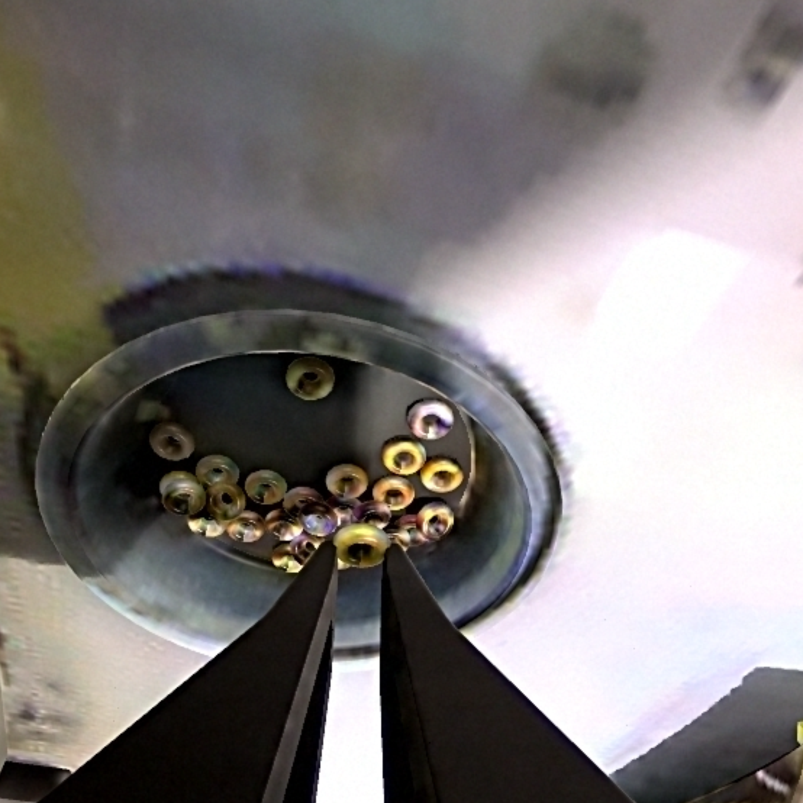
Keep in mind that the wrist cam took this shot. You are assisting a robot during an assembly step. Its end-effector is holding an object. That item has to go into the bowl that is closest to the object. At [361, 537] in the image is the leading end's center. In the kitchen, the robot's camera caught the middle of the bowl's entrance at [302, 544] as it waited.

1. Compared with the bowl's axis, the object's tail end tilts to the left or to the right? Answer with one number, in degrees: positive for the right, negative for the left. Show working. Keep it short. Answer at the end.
Leading end at [361, 537]
10 mm back along its center line: [359, 582]
If it were straight, that would be at [360, 580]
The difference has a component of 0.2 px to the left
At about 5.46 px/mm, that's 0.2 / 5.46 = 0.0 mm
Its tail end leans asin(0.0 / 10) = 0° that way
Answer: 0
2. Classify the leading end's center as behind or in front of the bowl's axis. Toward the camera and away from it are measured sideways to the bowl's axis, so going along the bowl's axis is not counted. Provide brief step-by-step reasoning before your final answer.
Leading end at [361, 537], bowl at [302, 544]
Gap along the axis ≈ 11.7 mm
Pushed straight in, it lands at [363, 494]
Its miss has a component of 54.1 px toward the viewer
Scale that way ≈ 3.04 px/mm
Offset = 54.1 / 3.04 = 17.8 mm
Answer: In front
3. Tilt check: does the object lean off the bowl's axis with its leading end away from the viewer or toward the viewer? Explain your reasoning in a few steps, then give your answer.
If it were straight, the object would be seen about 50° from end-on
It's seen about 54° from end-on
Its tail end leans 54 - 50 = 4° away from the viewer, so its leading end points toward the viewer
Answer: Toward
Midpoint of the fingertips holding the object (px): [360, 564]
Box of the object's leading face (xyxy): [333, 519, 390, 554]
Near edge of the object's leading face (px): [364, 520]
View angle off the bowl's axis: 51 deg
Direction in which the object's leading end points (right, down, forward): [0.03, -0.66, 0.75]
